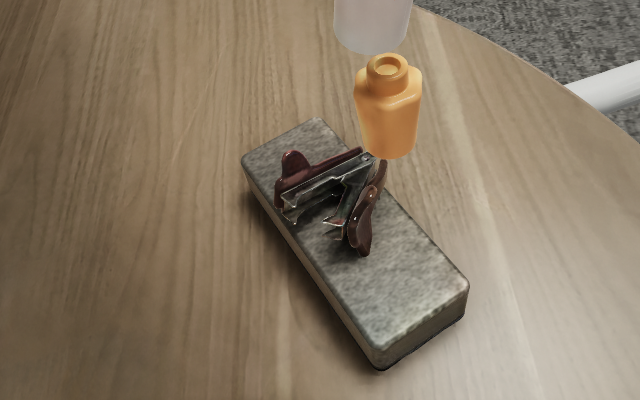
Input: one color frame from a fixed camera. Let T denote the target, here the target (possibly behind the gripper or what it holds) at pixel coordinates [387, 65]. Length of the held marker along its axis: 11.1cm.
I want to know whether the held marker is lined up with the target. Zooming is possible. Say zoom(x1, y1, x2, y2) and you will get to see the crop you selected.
zoom(320, 0, 450, 130)
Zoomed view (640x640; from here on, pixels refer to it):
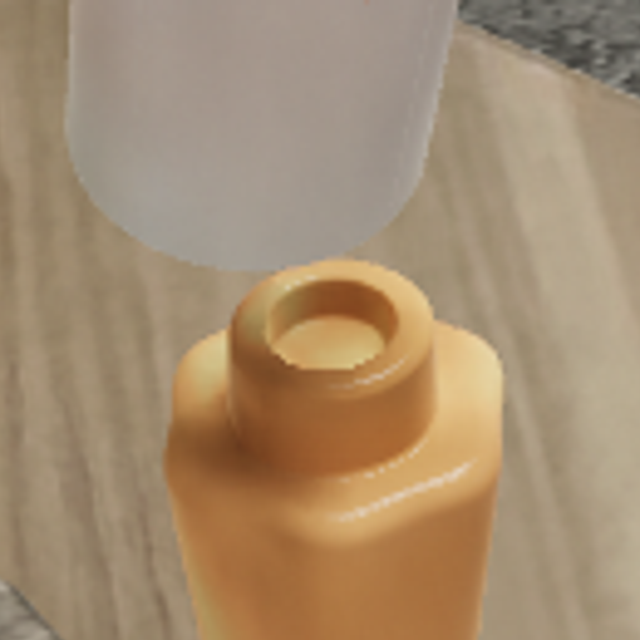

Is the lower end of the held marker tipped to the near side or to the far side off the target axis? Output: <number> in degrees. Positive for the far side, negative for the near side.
+9
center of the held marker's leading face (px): [245, 134]
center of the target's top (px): [330, 322]
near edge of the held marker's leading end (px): [247, 275]
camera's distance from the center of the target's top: 14.7 cm
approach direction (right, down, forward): [0.12, 0.57, 0.81]
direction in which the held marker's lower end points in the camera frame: [-0.01, 0.44, 0.90]
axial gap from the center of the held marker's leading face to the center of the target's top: 12.5 mm
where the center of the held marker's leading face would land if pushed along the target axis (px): [257, 331]
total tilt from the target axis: 12 degrees
